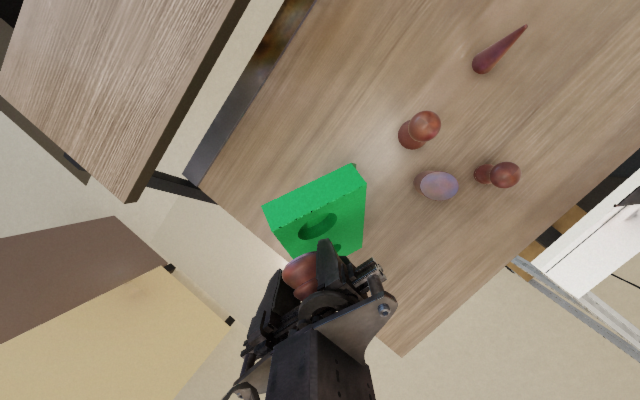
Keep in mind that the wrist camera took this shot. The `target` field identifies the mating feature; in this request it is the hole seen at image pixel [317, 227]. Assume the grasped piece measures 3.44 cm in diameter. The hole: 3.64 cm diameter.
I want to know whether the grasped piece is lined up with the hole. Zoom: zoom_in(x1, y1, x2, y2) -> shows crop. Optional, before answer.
zoom_in(210, 140, 410, 340)
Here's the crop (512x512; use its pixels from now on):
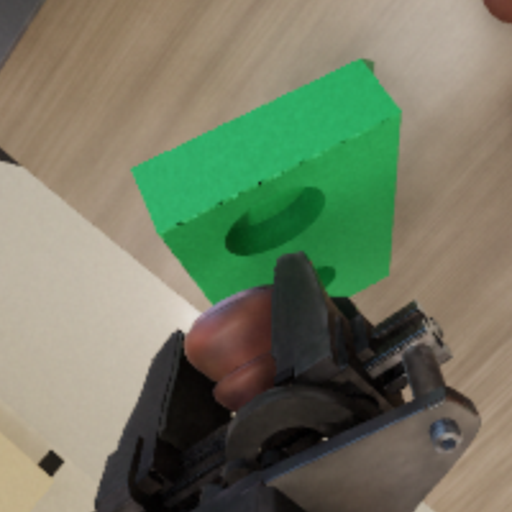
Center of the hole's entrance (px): x=276, y=222
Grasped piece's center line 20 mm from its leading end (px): x=264, y=375
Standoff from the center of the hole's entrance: 0.0239 m
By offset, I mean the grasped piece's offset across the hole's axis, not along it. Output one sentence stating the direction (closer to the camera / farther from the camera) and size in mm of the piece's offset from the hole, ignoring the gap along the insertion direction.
The piece is 12.3 mm closer to the camera.
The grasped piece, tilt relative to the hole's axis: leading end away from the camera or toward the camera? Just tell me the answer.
Toward
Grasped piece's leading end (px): x=235, y=309
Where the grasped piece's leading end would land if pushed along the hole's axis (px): x=203, y=240
